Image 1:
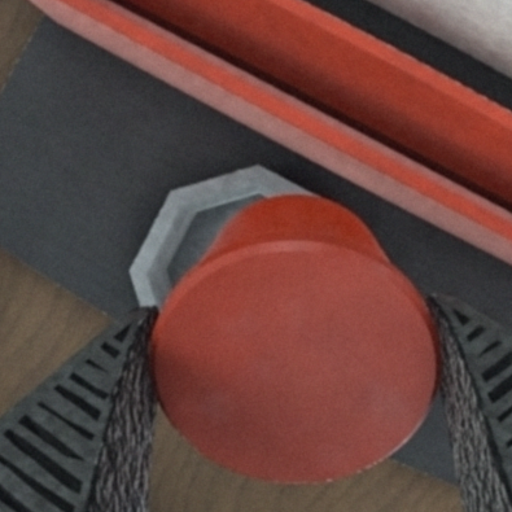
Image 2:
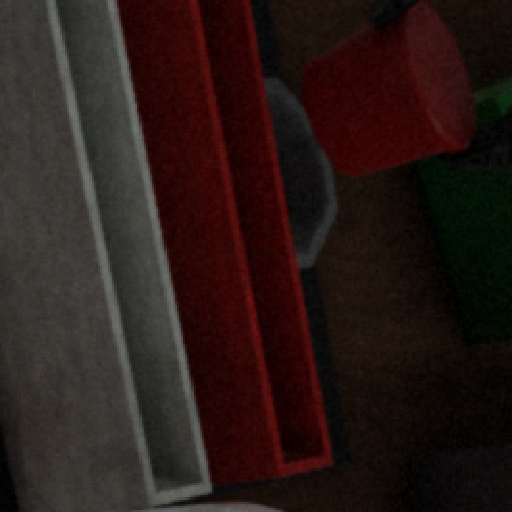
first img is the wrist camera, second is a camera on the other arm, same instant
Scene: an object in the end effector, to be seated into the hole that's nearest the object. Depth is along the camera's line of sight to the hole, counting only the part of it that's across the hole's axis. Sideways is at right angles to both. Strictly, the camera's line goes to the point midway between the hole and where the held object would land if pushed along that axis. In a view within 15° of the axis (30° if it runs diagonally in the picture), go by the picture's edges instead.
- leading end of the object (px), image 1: (295, 277)
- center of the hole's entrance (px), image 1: (246, 285)
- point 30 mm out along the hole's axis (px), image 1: (233, 302)
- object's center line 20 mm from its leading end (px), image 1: (295, 330)
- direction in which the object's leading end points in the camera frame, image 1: [-0.07, -0.21, 0.98]
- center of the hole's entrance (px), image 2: (270, 175)
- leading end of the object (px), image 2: (333, 119)
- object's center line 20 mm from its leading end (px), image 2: (396, 92)
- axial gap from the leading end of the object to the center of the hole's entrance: 38 mm
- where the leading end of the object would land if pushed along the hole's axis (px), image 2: (238, 147)
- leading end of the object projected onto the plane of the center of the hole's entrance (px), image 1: (296, 261)
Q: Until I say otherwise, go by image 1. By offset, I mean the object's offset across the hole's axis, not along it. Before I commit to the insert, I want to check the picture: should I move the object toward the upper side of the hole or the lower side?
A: Move it toward the lower side in the picture.
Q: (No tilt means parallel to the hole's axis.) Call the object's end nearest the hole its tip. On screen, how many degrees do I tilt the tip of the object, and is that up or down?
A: 18.5°, down
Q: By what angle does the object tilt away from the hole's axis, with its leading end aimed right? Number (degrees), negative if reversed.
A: -0.3
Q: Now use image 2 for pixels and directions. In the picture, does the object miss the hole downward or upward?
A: It misses upward in the picture.
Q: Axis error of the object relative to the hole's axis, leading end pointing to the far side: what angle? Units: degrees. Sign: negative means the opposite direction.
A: -17.5
